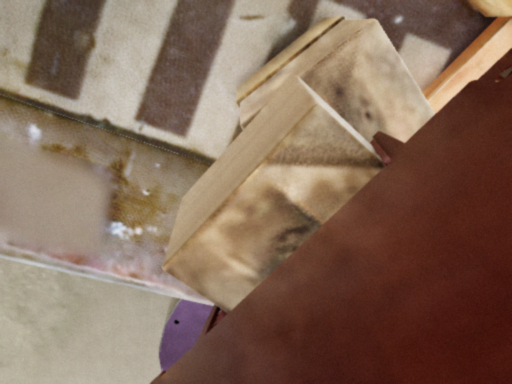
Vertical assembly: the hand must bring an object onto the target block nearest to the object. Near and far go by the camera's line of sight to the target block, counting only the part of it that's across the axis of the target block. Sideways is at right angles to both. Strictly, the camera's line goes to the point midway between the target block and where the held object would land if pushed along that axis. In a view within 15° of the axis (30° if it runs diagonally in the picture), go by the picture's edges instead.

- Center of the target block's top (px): (353, 140)
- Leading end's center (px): (300, 194)
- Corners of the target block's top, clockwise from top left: (239, 125), (376, 16), (462, 155), (334, 242)
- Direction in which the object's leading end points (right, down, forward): [-0.04, -0.41, 0.91]
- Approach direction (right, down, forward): [-0.04, -0.37, 0.93]
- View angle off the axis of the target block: 21°
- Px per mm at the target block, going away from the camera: 1.8
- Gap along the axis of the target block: 9.6 mm
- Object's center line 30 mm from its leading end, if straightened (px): (309, 219)
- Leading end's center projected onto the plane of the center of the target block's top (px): (297, 187)

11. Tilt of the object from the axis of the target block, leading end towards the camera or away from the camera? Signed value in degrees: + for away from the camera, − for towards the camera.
-2

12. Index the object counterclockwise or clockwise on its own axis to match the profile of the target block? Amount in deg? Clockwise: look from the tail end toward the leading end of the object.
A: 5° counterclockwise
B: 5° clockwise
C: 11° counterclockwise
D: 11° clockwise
D

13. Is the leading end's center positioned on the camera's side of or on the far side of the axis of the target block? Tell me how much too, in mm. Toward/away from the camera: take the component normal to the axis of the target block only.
Far side, 6.2 mm

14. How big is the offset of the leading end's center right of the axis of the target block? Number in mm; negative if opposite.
-37.2
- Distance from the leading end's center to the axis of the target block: 37.7 mm
